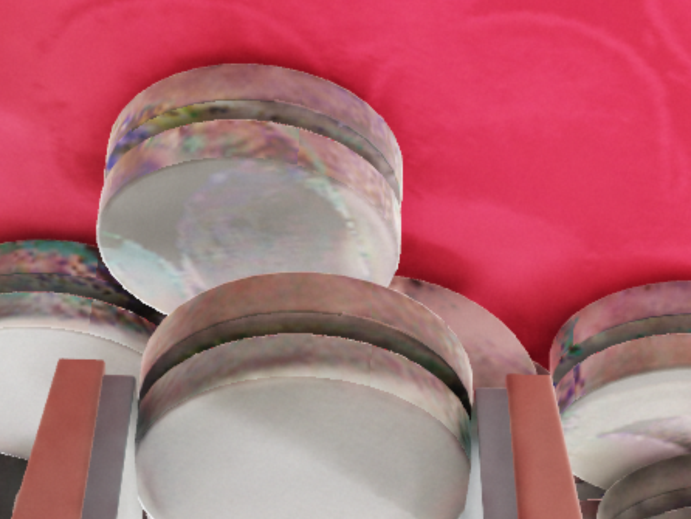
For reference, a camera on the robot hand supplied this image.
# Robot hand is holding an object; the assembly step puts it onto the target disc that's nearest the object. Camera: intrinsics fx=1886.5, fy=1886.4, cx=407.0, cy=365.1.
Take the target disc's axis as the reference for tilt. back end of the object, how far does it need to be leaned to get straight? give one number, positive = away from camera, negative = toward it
+7°
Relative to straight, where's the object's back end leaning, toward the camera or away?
It's leaning toward the camera.
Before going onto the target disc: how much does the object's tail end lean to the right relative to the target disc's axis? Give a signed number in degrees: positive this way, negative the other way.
1
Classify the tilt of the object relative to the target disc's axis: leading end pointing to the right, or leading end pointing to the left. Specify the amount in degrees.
Left, 1 degree
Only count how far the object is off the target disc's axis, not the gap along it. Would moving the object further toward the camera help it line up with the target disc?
No
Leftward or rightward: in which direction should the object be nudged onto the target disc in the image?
Leftward
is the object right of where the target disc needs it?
yes
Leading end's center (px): (307, 378)
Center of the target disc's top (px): (248, 252)
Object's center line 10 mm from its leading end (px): (303, 459)
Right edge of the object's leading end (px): (471, 389)
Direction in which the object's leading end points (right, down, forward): [0.00, -0.78, 0.63]
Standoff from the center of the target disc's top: 20.4 mm
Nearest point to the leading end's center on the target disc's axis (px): (234, 412)
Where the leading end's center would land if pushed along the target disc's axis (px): (317, 215)
